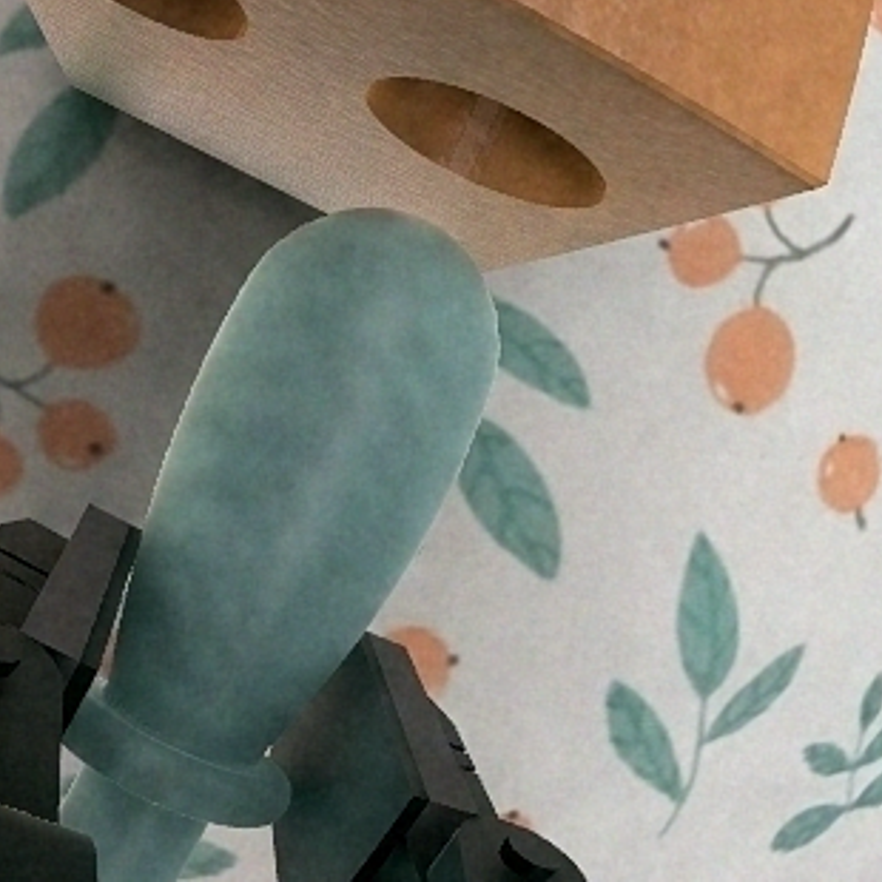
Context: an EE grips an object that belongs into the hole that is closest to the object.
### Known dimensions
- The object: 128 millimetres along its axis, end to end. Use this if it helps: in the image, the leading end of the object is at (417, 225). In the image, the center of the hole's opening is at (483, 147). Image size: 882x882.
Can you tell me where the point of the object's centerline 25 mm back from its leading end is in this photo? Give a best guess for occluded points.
(331, 415)
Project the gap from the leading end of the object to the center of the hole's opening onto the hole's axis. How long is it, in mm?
12.4 mm
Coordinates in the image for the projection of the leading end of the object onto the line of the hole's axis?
(442, 237)
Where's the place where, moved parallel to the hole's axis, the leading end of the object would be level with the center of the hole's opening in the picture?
(458, 135)
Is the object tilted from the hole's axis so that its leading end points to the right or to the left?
Left
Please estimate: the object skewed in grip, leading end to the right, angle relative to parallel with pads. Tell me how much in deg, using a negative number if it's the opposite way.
0
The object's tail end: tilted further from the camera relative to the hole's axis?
No
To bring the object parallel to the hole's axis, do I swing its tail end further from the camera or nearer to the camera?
Further
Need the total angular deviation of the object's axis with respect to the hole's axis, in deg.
11
